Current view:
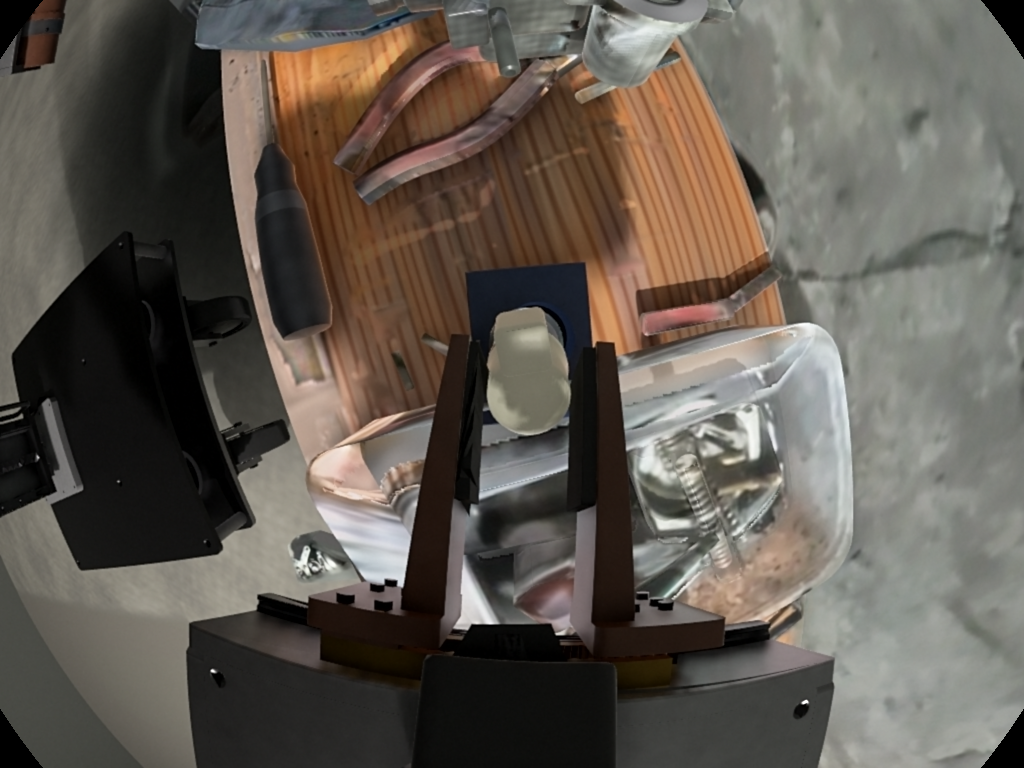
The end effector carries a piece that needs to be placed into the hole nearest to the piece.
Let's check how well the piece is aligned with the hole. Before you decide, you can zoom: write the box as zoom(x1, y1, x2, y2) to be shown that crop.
zoom(390, 260, 590, 460)
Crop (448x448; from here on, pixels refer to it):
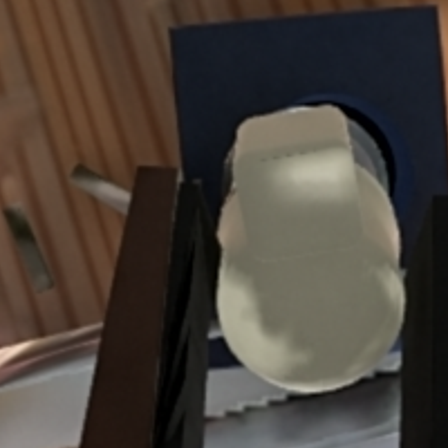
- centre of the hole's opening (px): (330, 177)
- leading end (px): (304, 186)
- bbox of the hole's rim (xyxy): [246, 93, 414, 261]
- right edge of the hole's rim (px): (414, 178)
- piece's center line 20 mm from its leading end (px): (308, 243)
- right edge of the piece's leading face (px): (386, 186)
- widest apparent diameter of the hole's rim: 168 px
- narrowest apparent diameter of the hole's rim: 166 px
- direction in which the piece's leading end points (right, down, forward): [0.01, -0.45, 0.89]
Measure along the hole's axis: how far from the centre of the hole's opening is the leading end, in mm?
Can't tell exactly when looking along the axis: roughly 0 to 14 mm. A look from the side would settle it.
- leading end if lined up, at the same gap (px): (332, 178)
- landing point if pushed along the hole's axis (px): (304, 184)
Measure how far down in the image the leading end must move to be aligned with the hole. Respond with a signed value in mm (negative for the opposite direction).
-1.1
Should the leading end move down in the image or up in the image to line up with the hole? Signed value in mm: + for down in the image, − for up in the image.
-1.1
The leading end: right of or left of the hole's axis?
left
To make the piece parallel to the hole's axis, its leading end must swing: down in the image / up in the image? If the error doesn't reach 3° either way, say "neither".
down
